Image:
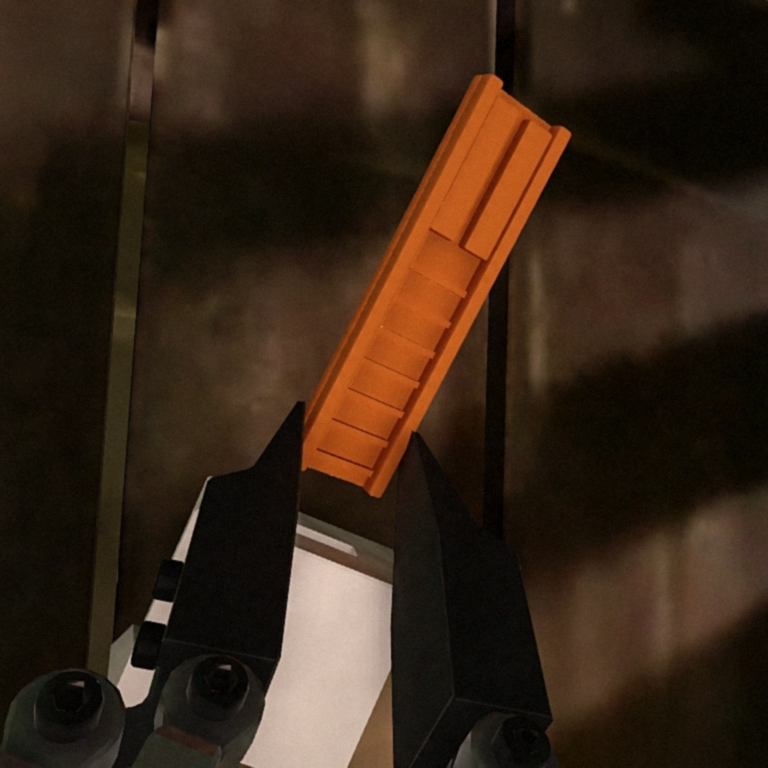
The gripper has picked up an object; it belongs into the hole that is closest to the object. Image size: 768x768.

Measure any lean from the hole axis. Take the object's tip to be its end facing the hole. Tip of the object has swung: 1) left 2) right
1

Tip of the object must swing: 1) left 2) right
2

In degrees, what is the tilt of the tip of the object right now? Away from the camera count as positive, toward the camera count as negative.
+6°
